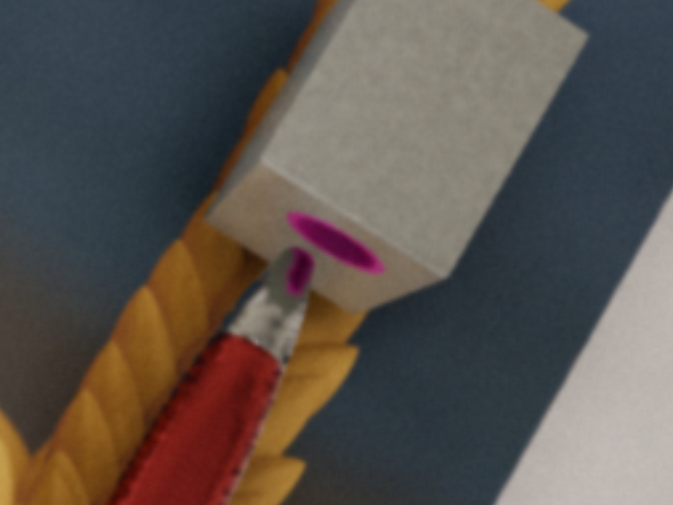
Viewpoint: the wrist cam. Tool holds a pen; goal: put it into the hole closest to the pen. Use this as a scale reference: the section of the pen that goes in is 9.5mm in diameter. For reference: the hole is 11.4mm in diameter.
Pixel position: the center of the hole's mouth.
[335, 243]

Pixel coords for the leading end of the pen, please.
[300, 255]

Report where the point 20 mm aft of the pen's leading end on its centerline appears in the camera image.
[229, 387]

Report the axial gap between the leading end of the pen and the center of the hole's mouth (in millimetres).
3

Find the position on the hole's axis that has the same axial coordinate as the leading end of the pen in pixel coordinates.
[322, 264]

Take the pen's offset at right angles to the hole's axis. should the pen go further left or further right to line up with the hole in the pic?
further right

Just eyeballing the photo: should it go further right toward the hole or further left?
It should go further right.

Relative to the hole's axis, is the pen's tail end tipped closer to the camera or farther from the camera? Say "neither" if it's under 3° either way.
Closer

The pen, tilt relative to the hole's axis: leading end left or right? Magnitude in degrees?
2.4° left

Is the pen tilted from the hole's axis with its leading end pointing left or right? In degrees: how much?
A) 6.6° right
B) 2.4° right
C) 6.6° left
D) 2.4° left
D

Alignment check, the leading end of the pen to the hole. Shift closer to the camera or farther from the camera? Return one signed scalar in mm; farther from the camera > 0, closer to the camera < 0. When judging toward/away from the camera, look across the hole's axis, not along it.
-2
